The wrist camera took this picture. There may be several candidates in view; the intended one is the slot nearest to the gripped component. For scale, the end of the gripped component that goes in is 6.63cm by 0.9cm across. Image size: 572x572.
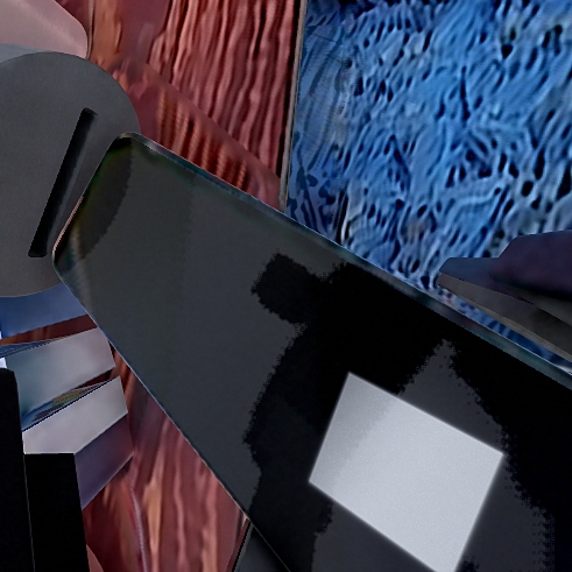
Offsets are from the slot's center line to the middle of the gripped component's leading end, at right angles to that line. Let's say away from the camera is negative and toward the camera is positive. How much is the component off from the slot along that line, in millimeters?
+1.6 mm

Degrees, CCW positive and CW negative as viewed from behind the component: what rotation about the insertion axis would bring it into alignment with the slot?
-3°

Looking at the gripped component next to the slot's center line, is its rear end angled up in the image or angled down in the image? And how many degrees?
down, 13°
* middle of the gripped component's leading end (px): x=88, y=195
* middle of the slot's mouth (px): x=64, y=183
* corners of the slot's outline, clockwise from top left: x=83, y=105, x=100, y=115, x=46, y=257, x=26, y=257
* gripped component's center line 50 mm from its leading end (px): x=176, y=271
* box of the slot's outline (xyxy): [26, 105, 100, 257]
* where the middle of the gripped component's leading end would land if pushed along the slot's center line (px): x=61, y=183
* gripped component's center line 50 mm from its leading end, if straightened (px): x=192, y=241
